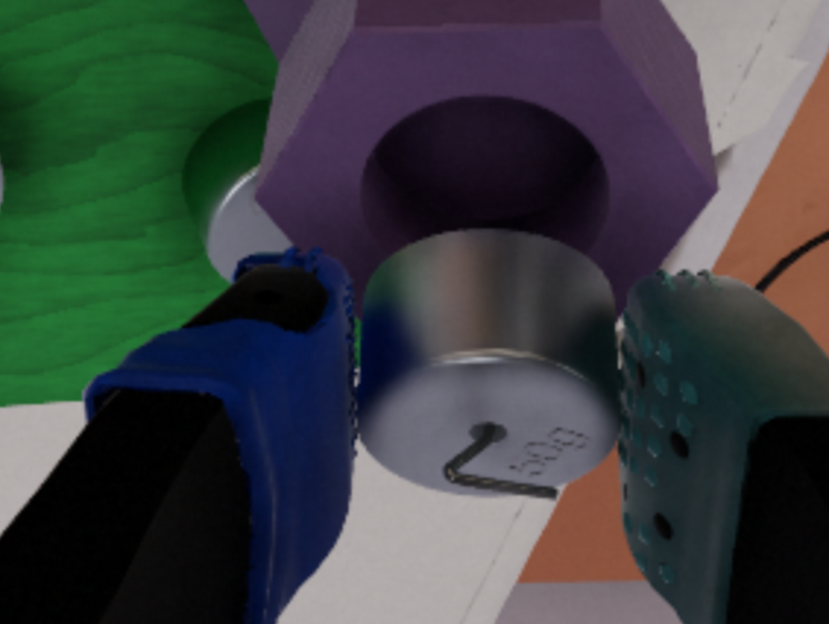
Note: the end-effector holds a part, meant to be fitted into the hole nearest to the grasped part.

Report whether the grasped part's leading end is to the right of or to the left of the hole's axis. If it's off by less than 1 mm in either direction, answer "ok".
ok
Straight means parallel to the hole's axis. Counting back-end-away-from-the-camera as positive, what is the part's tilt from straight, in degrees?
13 degrees
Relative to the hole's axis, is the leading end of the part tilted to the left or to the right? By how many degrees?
0°
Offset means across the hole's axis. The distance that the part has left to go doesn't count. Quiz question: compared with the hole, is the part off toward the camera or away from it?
Away from it
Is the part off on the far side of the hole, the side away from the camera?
Yes
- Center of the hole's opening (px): (484, 198)
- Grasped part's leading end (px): (488, 301)
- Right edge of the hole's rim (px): (610, 199)
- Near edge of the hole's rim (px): (485, 95)
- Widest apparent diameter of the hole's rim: 250 px
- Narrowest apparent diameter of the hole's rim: 196 px
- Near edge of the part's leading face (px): (490, 223)
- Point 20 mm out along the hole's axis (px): (482, 332)
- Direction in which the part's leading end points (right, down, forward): [0.02, -0.72, 0.69]
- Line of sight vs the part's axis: 55°
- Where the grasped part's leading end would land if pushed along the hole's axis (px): (489, 233)
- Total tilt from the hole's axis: 13°
